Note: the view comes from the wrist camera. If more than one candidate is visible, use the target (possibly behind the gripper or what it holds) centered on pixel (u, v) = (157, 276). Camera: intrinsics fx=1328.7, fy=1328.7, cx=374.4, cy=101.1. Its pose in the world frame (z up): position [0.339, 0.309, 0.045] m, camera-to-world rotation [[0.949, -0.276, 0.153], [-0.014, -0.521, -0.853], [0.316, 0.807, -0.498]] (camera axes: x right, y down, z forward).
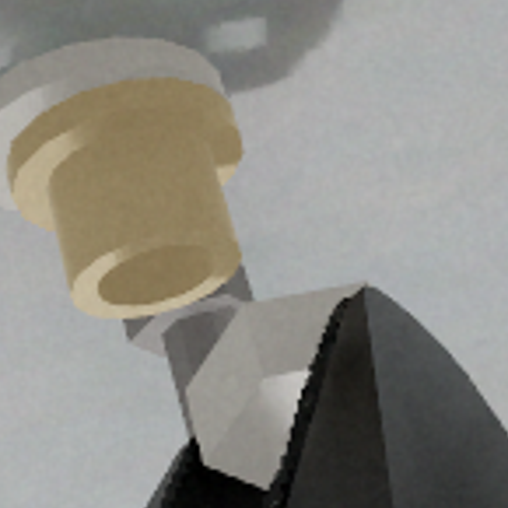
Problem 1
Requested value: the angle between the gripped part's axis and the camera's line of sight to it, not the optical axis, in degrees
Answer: 50 degrees
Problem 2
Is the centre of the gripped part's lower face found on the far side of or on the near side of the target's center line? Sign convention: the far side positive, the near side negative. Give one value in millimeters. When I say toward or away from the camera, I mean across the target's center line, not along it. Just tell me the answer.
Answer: -1.7
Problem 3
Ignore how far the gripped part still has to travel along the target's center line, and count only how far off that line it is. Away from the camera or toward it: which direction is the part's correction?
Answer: Away from the camera.
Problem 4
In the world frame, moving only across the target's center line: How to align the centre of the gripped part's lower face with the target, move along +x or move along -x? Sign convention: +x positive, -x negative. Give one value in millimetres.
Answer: -6.4
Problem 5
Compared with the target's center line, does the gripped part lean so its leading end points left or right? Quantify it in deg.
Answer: Right, 1 degree
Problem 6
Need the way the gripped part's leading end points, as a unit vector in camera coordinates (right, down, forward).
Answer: [-0.27, -0.59, 0.76]
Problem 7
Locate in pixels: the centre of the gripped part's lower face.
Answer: (305, 366)
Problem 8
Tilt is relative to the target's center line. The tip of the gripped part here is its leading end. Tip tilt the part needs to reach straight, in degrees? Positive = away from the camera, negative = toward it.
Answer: -19°
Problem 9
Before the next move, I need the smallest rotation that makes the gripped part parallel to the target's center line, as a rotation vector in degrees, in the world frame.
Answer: [19, 1, 0]
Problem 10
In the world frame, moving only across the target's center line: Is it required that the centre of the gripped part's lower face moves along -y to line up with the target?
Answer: Yes
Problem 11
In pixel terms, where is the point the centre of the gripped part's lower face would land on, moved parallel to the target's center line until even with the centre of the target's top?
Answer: (262, 230)
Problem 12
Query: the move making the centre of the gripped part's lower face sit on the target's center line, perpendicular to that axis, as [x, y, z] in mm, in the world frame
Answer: [-6.4, -1.8, 0.0]
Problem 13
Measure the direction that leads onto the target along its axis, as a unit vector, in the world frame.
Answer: [0.00, 0.00, -1.00]
